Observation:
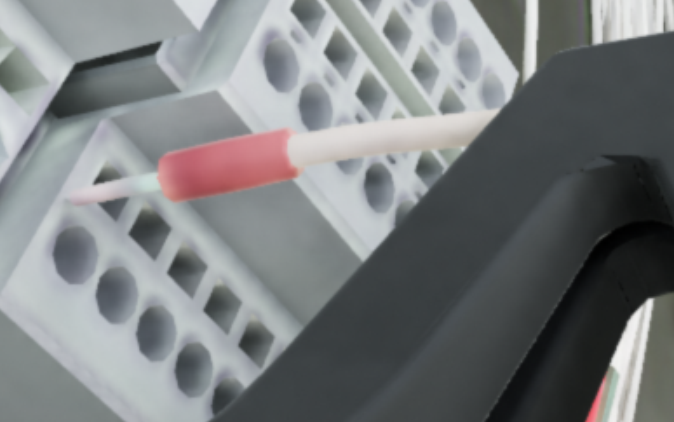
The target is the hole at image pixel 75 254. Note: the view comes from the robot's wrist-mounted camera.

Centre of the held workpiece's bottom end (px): x=73, y=198
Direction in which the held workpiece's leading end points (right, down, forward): [-0.96, 0.19, 0.21]
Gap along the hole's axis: 1.0 mm
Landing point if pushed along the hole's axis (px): x=64, y=200

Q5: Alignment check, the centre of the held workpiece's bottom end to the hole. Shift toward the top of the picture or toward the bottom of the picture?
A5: Down

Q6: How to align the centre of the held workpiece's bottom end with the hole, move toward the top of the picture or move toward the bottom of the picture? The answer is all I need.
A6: Down

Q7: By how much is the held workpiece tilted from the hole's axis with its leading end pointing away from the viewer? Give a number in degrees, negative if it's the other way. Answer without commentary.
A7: -11.4

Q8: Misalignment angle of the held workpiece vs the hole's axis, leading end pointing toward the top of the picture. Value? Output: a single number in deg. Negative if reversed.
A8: -0.4

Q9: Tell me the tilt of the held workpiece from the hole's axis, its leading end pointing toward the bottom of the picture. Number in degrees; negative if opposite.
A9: 0.4
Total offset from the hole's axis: 4.2 mm
